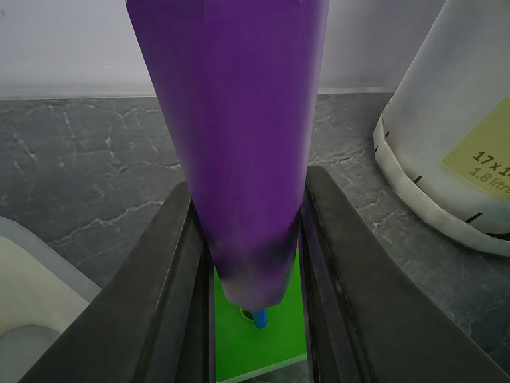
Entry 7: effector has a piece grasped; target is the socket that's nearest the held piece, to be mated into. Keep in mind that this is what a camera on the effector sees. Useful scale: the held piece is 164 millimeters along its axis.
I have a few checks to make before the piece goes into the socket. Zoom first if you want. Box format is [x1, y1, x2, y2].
[210, 260, 310, 360]
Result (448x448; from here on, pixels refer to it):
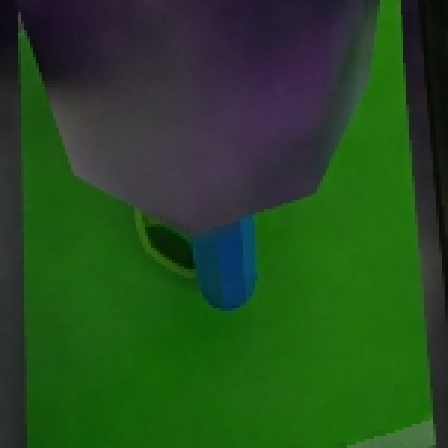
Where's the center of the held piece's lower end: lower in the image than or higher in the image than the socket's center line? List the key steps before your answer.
Leading end at x=227, y=286, socket at x=194, y=211
Gap along the axis ≈ 1.7 mm
Pushed straight in, it lands at x=223, y=291
Its miss has a component of 78.0 px toward the bottom of the picture
Scale that way ≈ 11.73 px/mm
Offset = 78.0 / 11.73 = 6.6 mm
Answer: lower
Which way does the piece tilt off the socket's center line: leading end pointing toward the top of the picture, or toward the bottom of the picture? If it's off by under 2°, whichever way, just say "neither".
neither
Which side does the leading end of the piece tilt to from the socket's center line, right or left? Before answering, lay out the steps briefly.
Leading end at x=227, y=286
50 mm back along its center line: x=203, y=54
If it were straight, that would be at x=408, y=65
The difference has a component of 199.0 px left
At about 16.54 px/mm, that's 199.0 / 16.54 = 12.0 mm
Its upper end leans asin(12.0 / 50) = 14° that way, so its leading end points right
Answer: right
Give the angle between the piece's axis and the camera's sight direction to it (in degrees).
14
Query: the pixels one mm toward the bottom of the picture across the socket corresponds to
11.4
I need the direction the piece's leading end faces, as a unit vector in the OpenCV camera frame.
[0.04, 0.60, 0.80]
